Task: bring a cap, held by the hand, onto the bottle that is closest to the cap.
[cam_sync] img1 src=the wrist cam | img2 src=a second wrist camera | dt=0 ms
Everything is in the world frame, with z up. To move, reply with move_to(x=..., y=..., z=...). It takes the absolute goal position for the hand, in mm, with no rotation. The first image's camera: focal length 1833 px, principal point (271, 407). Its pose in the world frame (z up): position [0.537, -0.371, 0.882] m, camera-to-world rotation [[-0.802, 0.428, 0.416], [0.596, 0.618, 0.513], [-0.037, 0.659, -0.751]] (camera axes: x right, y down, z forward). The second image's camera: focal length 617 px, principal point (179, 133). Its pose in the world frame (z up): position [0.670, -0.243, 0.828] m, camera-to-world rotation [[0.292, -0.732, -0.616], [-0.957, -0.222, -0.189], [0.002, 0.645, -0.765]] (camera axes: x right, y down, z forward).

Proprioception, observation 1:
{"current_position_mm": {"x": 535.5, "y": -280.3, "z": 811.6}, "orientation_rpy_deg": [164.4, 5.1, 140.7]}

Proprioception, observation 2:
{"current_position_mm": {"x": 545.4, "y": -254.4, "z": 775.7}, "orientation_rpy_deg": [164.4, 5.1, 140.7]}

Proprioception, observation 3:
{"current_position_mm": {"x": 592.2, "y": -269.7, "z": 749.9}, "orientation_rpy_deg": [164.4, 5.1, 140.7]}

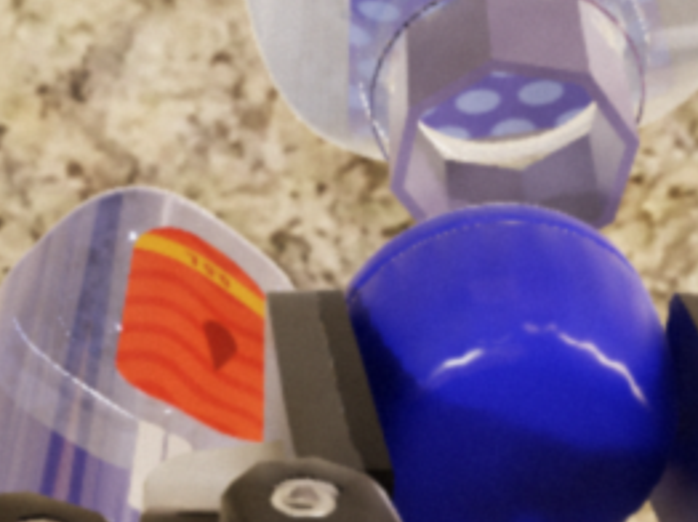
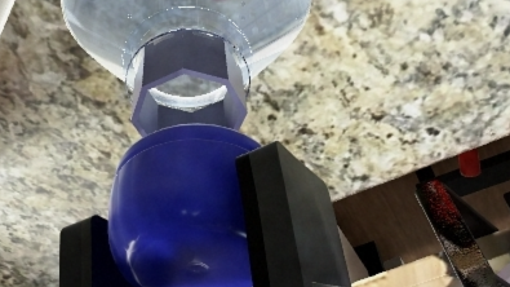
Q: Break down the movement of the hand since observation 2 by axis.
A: {"x": 46.8, "y": -15.3, "z": -25.8}
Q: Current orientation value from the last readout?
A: [164.4, 5.1, 140.7]
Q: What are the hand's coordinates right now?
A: {"x": 592.2, "y": -269.7, "z": 749.9}
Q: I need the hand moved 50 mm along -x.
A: move_to(x=542.2, y=-269.7, z=749.9)
